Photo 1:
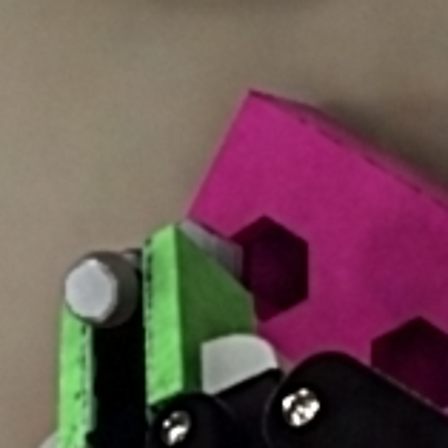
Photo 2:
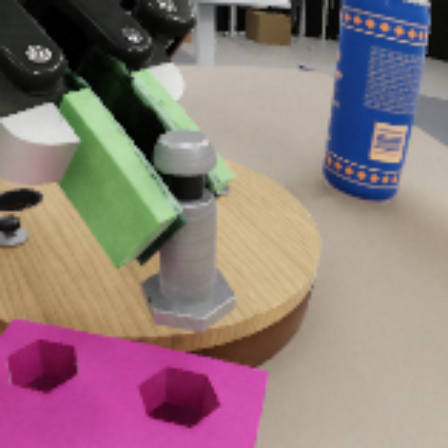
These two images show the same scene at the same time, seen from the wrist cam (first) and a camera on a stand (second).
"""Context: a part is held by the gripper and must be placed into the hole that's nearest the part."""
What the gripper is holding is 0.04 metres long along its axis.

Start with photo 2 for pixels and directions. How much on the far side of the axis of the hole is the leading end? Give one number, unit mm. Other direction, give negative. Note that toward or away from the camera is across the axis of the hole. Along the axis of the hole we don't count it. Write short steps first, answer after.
Photo 2: leading end at [187, 305], hole at [178, 395]
Photo 1: leading end at [198, 276], hole at [264, 268]
Let g be the gap along the axis, d the offset away from photo 2's camera, and s the offset to the right in photo 2
s ≈ 0.1 mm
In photo 2 it looks 20.6 mm out along the axis: 0.7 g + 0.72 d = 20.6
In photo 1 it looks -0.2 mm across the axis (down is positive): 0.87 d - 0.48 s = -0.2
Solving: g = 29.6 mm, d = -0.2 mm
Answer: -0.2

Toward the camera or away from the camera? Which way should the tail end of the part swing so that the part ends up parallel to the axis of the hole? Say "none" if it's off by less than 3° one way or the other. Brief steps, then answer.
If it were straight, the part would be seen about 54° from end-on
It's seen about 52° from end-on
Its tail end leans 54 - 52 = 2° toward the camera, so its leading end points away from the camera
Answer: none

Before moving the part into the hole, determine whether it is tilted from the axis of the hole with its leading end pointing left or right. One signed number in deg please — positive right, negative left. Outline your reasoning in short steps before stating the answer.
Leading end at [187, 305]
30 mm back along its center line: [186, 185]
If it were straight, that would be at [195, 183]
The difference has a component of 9.4 px left
At about 5.15 px/mm, that's 9.4 / 5.15 = 1.8 mm
Its tail end leans asin(1.8 / 30) = 3° that way, so its leading end points right
Answer: 3

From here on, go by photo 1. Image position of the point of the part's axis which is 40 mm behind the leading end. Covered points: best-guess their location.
[89, 291]

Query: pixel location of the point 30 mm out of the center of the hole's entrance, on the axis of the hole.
[198, 277]

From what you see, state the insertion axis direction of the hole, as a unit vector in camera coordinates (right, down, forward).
[0.52, -0.11, 0.84]

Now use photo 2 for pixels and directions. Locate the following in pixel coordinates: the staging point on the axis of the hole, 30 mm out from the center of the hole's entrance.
[187, 303]

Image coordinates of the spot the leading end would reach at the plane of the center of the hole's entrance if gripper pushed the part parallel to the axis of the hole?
[179, 395]

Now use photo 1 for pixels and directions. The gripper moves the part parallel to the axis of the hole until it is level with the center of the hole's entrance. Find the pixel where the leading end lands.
[264, 268]
